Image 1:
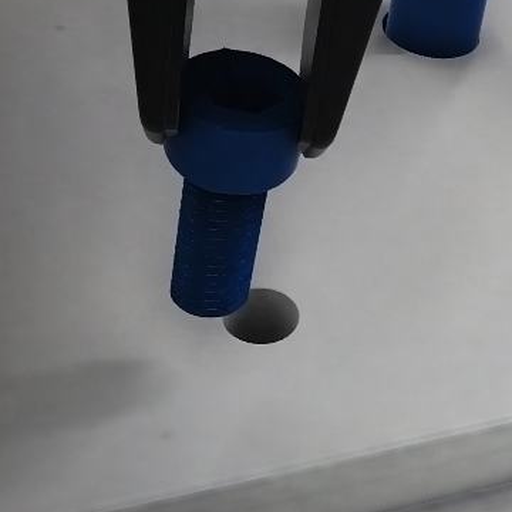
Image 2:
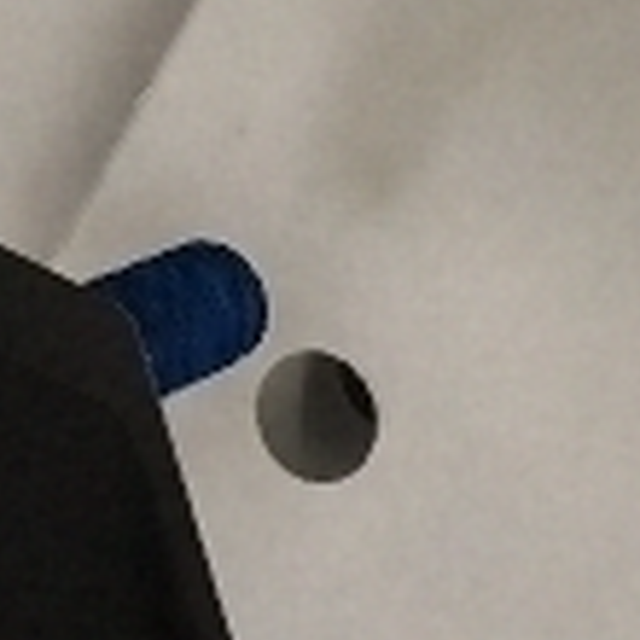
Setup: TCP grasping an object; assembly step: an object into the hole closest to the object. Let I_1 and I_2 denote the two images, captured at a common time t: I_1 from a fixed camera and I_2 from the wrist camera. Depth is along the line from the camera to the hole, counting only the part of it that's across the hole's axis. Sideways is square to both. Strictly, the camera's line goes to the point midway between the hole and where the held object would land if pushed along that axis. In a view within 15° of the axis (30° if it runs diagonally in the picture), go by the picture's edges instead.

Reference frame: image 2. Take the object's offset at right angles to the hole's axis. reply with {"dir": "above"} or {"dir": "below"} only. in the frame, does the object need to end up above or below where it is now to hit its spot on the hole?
{"dir": "below"}
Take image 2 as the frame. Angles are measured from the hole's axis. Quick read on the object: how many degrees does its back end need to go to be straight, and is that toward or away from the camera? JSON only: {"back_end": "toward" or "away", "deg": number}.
{"back_end": "toward", "deg": 4}
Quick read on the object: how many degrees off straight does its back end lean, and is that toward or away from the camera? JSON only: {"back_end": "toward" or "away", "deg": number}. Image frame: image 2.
{"back_end": "away", "deg": 4}
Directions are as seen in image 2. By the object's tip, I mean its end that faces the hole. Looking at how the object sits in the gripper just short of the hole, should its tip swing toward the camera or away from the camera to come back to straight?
Its tip should swing 4° away from the camera.
